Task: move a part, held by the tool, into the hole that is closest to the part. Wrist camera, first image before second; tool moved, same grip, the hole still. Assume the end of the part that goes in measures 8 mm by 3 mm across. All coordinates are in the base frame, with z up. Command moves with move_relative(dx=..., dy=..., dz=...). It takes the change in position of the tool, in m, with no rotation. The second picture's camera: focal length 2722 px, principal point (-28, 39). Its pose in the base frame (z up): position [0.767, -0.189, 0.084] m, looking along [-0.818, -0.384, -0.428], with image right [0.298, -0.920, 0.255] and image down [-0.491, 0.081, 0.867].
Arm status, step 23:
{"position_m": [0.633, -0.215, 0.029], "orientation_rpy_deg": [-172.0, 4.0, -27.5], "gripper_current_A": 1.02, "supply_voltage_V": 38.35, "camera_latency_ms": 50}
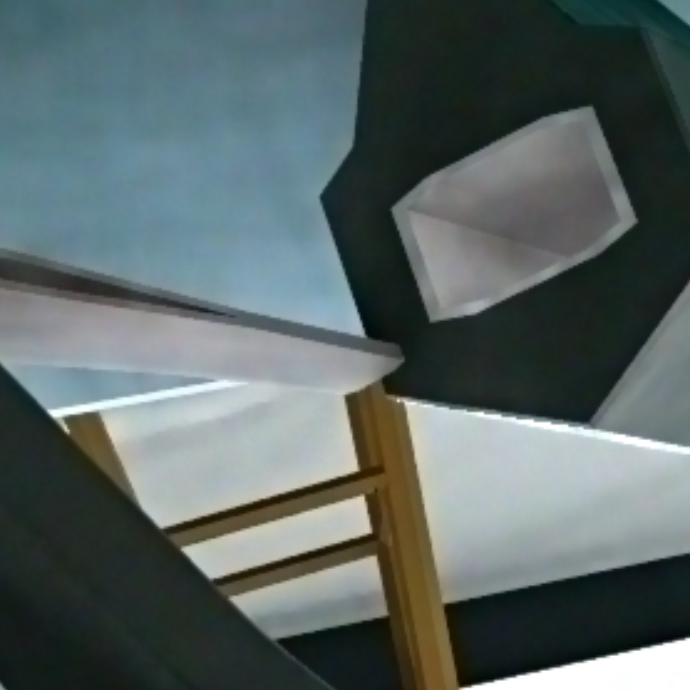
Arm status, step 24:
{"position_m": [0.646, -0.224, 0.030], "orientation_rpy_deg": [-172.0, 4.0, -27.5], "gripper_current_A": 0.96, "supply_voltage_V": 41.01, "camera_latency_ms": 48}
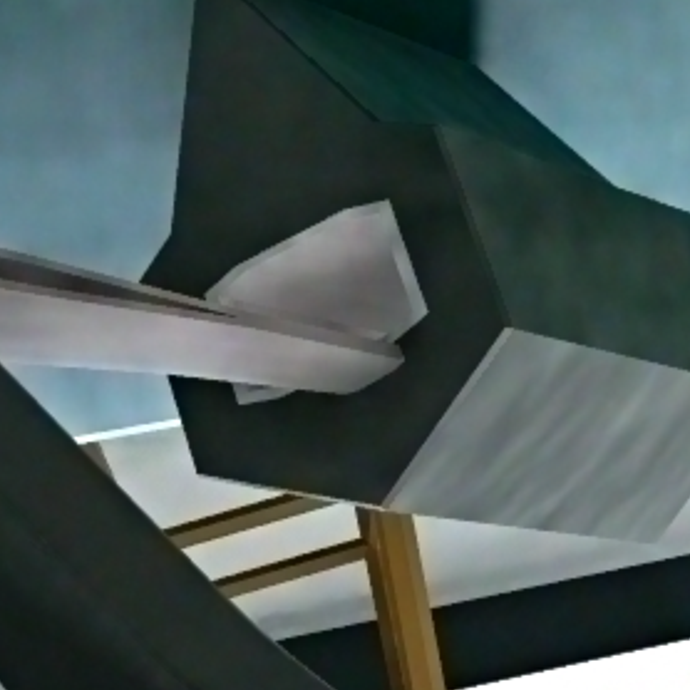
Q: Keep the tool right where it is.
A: move_relative(dx=0.000, dy=0.000, dz=0.000)
